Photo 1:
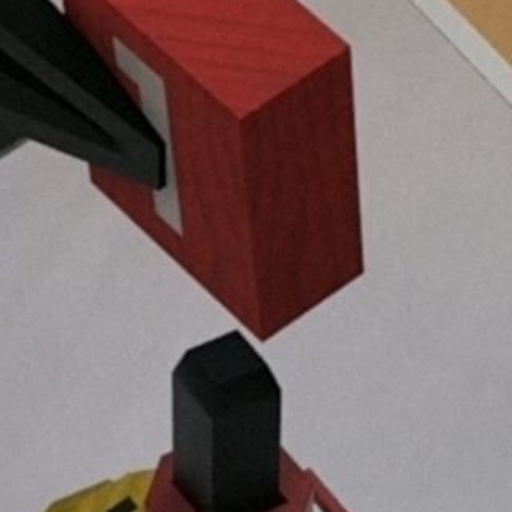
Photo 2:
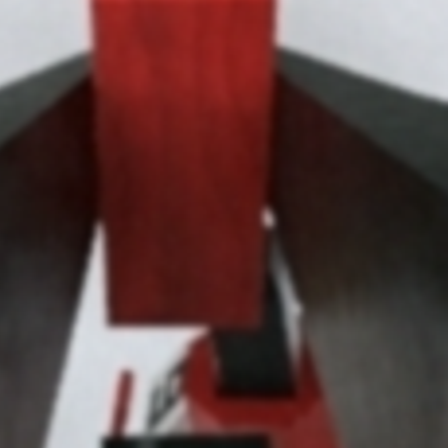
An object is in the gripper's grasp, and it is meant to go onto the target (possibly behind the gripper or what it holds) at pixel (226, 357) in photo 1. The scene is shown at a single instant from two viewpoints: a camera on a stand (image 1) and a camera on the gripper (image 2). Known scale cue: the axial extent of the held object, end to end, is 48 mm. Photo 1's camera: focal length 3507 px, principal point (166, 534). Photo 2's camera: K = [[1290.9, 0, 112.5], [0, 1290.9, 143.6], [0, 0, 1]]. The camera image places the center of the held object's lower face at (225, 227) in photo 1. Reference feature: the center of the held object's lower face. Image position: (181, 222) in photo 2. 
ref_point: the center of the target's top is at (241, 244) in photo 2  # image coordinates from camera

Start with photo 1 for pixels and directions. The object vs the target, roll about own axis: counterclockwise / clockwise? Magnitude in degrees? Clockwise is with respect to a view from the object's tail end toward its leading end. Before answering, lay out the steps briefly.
Across its leading end, its midline runs from (174, 262) to (276, 193)
Matched to the target, that would run from (166, 252) to (284, 201)
So it's rolled about 13° counterclockwise
So: Counterclockwise, 13 degrees
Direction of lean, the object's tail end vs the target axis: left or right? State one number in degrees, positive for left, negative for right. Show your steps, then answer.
Leading end at (225, 227)
30 mm back along its center line: (210, 88)
If it were straight, that would be at (227, 66)
The difference has a component of 16.5 px left
At about 7.28 px/mm, that's 16.5 / 7.28 = 2.3 mm
Its tail end leans asin(2.3 / 30) = 4° that way, so its leading end points right
So: 4
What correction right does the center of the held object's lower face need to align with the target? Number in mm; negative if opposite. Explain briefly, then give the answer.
Leading end at (225, 227), target at (226, 357)
Gap along the axis ≈ 15.1 mm
Pushed straight on, it lands at (225, 302)
Its miss has a component of 1.8 px left
Scale that way ≈ 6.84 px/mm
Offset = 1.8 / 6.84 = 0.3 mm
So: 0.3
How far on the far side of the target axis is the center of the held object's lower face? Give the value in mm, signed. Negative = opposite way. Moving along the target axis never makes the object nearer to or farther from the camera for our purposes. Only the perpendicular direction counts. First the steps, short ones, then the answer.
Photo 1: leading end at (225, 227), target at (226, 357)
Photo 2: leading end at (181, 222), target at (241, 244)
Let g be the gap along the axis, d the offset away from photo 1's camera, and s the offset to the right in photo 1
s ≈ -0.3 mm
In photo 1 it looks 18.7 mm out along the axis: 0.71 g + 0.7 d = 18.7
In photo 2 it looks 4.3 mm out along the axis: 0.69 g - 0.53 d + 0.49 s = 4.3
Solving: g = 15.2 mm, d = 11.3 mm
So: 11.3
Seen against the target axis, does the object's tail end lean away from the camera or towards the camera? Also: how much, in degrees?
Towards, 8 degrees
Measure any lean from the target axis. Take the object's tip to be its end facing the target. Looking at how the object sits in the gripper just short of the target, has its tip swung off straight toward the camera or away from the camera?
Its tip has swung 8° away from the camera.
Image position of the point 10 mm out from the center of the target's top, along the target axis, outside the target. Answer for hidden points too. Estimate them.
(226, 307)
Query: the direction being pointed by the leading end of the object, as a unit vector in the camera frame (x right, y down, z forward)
[0.08, 0.56, 0.82]
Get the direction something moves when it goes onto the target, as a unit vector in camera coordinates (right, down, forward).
[0.01, 0.67, 0.74]
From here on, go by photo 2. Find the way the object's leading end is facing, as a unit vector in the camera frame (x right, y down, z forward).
[0.03, 0.79, 0.62]
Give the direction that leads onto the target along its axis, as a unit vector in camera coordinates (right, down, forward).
[0.18, 0.74, 0.65]
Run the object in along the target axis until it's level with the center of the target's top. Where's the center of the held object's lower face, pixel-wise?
(196, 295)
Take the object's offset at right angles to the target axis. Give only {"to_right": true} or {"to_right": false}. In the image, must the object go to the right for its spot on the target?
{"to_right": true}
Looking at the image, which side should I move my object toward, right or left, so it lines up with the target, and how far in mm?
Right, 7.8 mm
